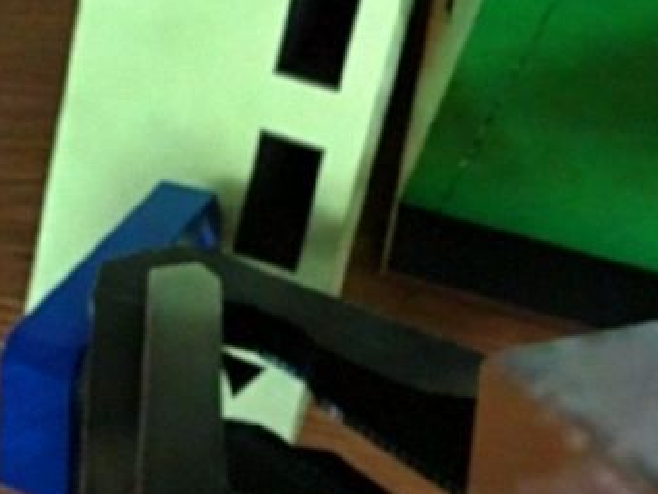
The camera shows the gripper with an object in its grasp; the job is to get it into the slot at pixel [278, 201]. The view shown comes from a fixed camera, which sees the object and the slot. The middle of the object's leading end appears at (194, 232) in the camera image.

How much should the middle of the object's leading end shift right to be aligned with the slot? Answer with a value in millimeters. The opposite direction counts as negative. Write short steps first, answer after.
Leading end at (194, 232), slot at (278, 201)
Gap along the axis ≈ 5.5 mm
Pushed straight in, it lands at (204, 218)
Its miss has a component of 74.0 px left
Scale that way ≈ 6.58 px/mm
Offset = 74.0 / 6.58 = 11.2 mm
So: +11.2
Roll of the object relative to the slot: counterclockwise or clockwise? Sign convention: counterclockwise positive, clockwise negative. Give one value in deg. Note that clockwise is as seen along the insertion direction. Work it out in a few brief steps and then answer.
Across its leading end, its midline runs from (166, 226) to (221, 238)
Matched to the slot, that would run from (167, 223) to (221, 242)
So it's rolled about 8° counterclockwise
So: +8
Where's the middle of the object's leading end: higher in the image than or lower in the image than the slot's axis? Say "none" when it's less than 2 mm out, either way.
Lower
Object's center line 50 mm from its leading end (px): (38, 424)
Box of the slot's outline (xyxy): [235, 133, 322, 269]
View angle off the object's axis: 30°
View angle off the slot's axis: 24°
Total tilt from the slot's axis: 1°
